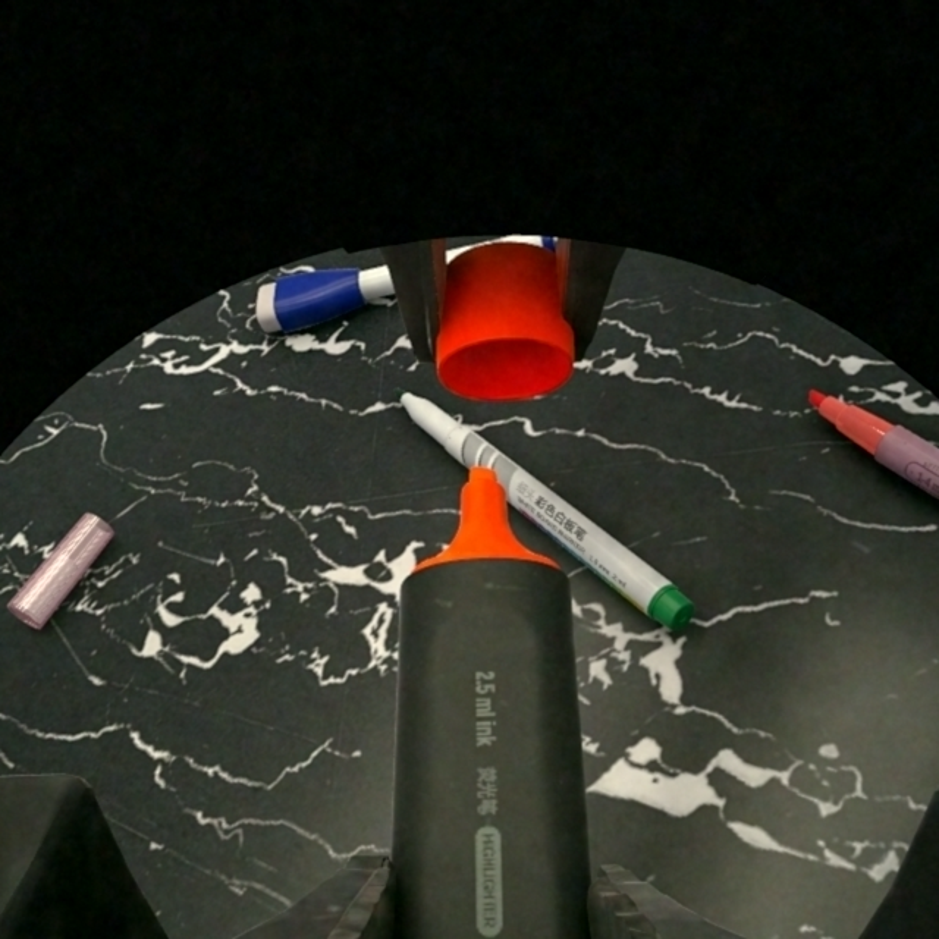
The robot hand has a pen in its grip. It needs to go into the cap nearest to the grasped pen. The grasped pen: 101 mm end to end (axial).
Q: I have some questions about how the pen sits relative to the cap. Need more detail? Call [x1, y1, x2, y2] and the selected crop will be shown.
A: [320, 240, 660, 580]
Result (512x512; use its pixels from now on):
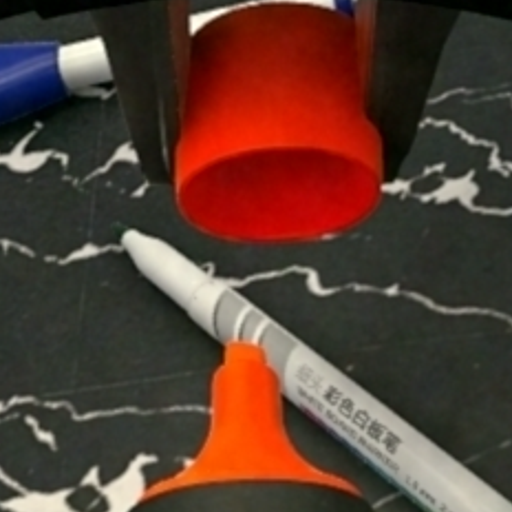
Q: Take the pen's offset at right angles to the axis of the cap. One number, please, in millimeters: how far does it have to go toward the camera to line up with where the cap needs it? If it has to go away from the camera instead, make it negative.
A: -2.2 mm
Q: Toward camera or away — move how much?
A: 2.2 mm away from the camera.
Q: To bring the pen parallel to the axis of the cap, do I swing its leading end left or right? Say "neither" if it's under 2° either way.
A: neither
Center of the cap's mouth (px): (279,195)
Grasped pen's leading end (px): (245,341)
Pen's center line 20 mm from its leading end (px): (247,474)
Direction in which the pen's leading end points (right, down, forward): [0.00, -0.73, 0.68]
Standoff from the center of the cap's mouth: 27.4 mm
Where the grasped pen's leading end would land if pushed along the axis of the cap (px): (245,183)
